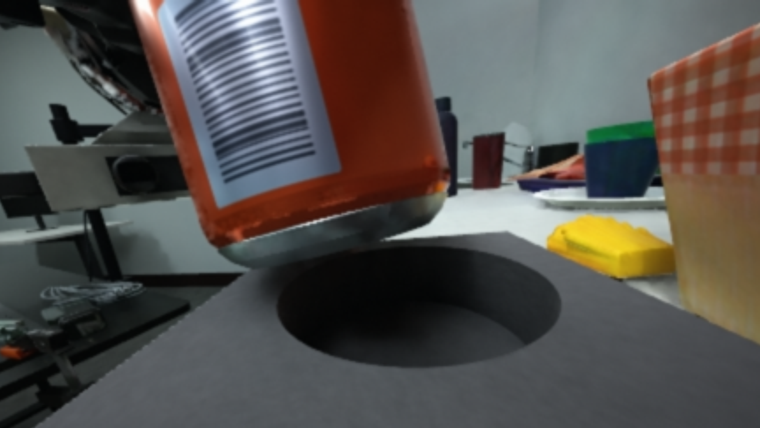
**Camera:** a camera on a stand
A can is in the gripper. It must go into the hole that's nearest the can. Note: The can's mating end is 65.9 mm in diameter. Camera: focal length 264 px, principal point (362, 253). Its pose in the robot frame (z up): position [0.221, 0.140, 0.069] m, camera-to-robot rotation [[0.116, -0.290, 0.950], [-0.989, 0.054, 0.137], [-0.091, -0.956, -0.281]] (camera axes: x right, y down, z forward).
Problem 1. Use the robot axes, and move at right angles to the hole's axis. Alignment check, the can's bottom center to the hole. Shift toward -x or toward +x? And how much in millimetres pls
6 mm -x

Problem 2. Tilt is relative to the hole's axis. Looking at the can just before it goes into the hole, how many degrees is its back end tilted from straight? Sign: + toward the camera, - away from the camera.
-10°

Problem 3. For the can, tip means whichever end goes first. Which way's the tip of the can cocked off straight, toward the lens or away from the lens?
Toward

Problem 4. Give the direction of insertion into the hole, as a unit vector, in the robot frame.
[0.00, 0.00, -1.00]

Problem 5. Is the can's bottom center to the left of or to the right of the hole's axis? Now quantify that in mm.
17 mm left

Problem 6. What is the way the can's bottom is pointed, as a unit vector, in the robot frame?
[-0.15, -0.18, -0.97]

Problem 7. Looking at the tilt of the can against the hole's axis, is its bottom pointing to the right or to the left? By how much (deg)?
9 degrees right

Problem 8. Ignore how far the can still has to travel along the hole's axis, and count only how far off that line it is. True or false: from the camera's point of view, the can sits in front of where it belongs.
False

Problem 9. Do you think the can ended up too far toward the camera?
No

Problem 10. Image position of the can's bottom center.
(342, 243)

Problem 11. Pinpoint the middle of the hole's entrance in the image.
(406, 279)

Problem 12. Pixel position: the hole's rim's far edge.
(393, 247)

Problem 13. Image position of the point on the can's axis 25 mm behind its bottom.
(319, 157)

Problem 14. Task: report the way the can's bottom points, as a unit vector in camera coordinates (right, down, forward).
[0.25, 0.96, 0.11]

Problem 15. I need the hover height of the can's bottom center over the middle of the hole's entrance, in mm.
10

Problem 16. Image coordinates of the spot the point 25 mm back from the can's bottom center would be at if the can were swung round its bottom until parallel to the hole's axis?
(331, 152)

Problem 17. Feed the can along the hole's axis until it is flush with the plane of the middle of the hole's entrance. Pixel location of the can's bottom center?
(346, 274)
